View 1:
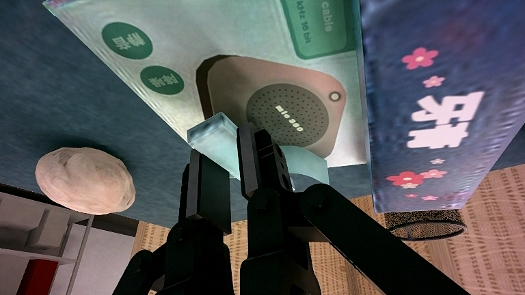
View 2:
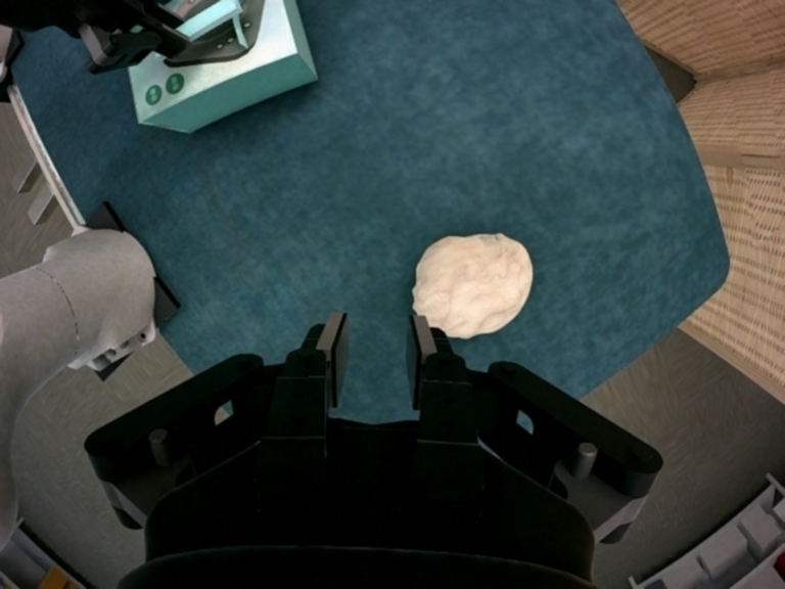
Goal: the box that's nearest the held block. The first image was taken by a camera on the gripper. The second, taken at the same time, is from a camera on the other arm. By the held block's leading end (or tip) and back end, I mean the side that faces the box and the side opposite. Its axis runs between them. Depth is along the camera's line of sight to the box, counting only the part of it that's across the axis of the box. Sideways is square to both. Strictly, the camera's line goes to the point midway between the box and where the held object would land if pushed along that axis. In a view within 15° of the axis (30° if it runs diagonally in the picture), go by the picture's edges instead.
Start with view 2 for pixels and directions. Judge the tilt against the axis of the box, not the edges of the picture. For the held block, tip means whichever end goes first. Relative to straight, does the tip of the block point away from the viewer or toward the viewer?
toward

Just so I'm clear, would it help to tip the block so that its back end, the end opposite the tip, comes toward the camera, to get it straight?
Yes
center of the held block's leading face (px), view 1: (248, 159)
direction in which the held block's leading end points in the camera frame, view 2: [0.06, -0.09, 0.99]
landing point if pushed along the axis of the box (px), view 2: (209, 37)
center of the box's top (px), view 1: (257, 109)
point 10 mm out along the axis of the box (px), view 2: (194, 31)

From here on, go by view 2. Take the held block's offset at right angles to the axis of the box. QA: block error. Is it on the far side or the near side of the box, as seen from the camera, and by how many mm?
Near side, 11.1 mm

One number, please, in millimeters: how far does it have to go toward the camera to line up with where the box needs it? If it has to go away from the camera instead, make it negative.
-11.1 mm
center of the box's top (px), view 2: (199, 34)
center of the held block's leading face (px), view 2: (197, 29)

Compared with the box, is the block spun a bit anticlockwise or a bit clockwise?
anticlockwise

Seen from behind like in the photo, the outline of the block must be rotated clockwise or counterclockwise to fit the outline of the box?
clockwise
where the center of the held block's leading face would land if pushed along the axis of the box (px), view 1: (250, 121)
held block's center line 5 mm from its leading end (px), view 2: (195, 26)
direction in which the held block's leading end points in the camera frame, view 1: [-0.18, -0.82, 0.55]
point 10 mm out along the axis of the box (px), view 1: (257, 125)
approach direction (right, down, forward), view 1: [0.03, -0.87, 0.49]
